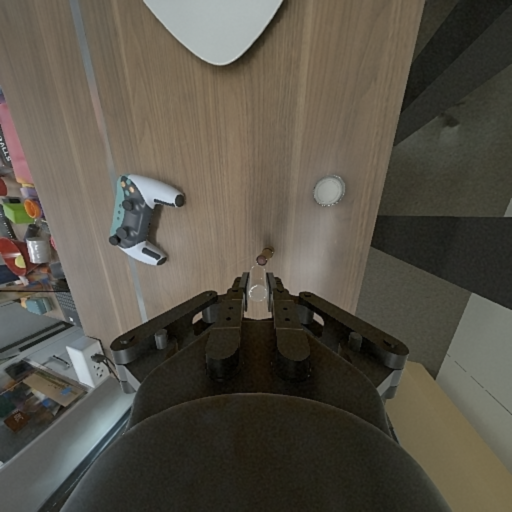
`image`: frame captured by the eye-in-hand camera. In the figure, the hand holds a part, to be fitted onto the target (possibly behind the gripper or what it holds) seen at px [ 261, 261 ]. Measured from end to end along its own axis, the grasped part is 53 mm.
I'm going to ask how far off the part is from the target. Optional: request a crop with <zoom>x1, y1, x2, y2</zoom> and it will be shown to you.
<zoom>200, 240, 300, 340</zoom>
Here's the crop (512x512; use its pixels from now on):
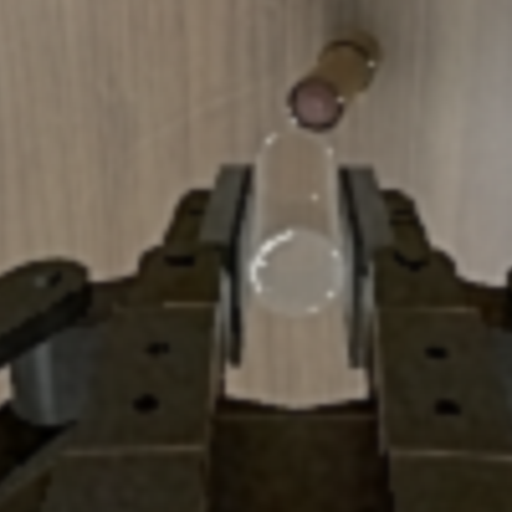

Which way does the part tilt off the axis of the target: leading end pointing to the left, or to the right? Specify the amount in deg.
15° left

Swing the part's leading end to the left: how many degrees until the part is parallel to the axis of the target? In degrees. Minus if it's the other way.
-15

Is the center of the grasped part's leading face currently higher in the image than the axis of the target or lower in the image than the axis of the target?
lower

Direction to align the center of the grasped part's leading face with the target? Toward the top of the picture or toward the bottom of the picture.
up
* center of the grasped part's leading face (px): (295, 163)
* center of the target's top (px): (312, 108)
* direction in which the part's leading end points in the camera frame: [0.01, -0.26, 0.96]
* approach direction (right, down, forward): [0.26, -0.25, 0.93]

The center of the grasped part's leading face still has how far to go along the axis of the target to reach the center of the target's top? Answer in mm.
Can't tell exactly at this size: probably 10 to 31 mm. A closer look would help.
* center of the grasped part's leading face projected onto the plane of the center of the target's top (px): (313, 137)
